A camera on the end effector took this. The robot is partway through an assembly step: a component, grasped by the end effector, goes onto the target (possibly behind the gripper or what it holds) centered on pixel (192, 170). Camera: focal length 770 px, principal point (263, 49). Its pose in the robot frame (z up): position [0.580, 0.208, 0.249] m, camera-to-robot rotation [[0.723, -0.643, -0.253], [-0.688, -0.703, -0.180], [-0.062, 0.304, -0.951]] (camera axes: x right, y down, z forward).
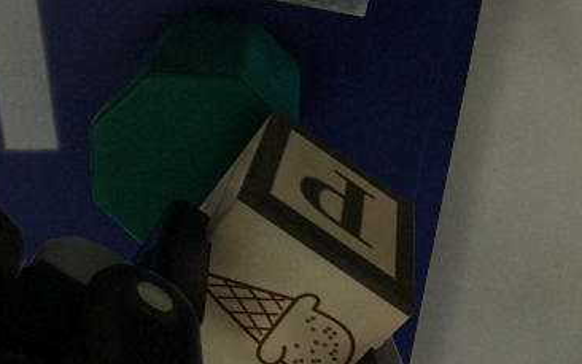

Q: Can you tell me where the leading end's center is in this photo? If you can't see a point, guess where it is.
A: (294, 217)
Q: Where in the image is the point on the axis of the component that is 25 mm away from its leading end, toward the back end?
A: (271, 307)
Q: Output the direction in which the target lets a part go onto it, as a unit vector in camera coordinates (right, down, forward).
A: [0.06, -0.30, 0.95]
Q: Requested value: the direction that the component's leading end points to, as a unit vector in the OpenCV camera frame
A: [0.18, -0.33, 0.93]
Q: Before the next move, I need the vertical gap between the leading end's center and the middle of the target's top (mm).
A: 7.8 mm
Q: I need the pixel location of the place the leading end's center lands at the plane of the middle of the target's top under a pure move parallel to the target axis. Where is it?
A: (295, 195)
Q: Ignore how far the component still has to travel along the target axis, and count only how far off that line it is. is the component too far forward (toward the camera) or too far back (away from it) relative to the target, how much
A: too far back, 1.2 mm
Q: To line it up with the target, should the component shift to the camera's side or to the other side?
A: the camera's side
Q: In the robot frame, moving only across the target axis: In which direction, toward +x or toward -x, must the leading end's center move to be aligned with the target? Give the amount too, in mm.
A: -x, 10.8 mm
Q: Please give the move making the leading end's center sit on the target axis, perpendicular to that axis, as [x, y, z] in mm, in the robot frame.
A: [-10.8, 16.5, 0.0]
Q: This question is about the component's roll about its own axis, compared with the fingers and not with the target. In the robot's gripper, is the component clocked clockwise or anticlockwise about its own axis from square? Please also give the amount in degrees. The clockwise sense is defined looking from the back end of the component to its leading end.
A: clockwise, 0.3 deg
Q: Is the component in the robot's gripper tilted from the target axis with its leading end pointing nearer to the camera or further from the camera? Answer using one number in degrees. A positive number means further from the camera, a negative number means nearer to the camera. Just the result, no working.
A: -2.7
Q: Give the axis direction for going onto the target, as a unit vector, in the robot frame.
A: [0.00, 0.00, -1.00]
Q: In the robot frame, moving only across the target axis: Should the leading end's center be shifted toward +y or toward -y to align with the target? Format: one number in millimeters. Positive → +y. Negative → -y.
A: +16.5
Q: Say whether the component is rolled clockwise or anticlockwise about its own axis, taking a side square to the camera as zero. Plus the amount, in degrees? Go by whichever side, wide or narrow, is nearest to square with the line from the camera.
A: clockwise, 21.8 deg
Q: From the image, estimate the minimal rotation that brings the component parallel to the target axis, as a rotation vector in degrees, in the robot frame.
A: [3, 6, 0]
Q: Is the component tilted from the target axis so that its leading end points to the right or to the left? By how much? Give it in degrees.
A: right, 6.2 deg
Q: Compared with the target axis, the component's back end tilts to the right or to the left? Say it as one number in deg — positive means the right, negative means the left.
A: -6.2
